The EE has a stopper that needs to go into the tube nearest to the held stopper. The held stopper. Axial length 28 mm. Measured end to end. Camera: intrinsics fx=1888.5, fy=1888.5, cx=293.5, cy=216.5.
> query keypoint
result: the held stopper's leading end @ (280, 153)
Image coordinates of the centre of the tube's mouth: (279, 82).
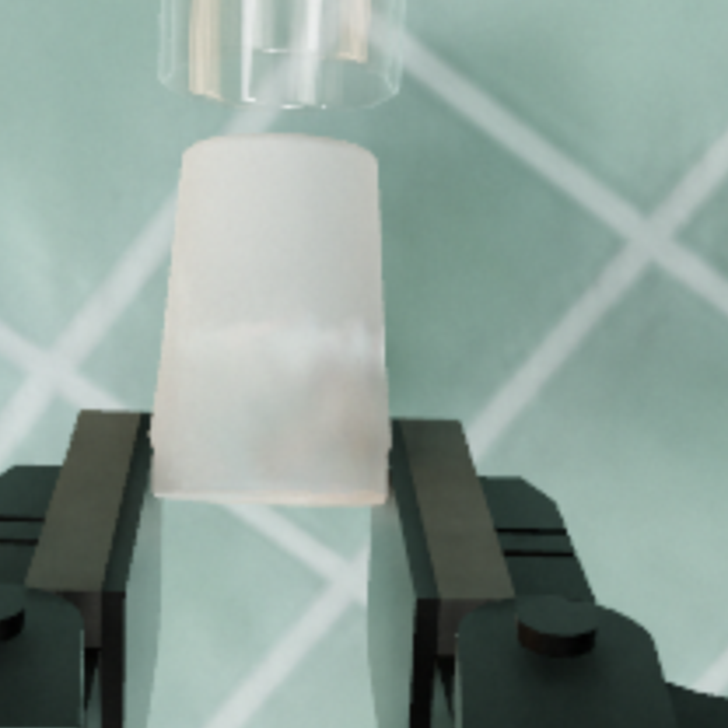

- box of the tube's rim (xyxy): [169, 56, 389, 110]
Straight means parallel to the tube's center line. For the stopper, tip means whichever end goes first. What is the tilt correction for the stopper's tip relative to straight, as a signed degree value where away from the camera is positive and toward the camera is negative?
-29°
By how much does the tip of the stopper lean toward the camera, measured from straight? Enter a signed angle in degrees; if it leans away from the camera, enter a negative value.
-29°
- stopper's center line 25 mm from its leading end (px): (269, 461)
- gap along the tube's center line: 5 mm
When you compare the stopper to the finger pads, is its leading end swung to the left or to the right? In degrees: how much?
0°
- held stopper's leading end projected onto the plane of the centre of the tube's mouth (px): (283, 91)
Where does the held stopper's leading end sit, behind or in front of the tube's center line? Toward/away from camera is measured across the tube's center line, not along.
in front
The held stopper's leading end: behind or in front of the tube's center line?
in front
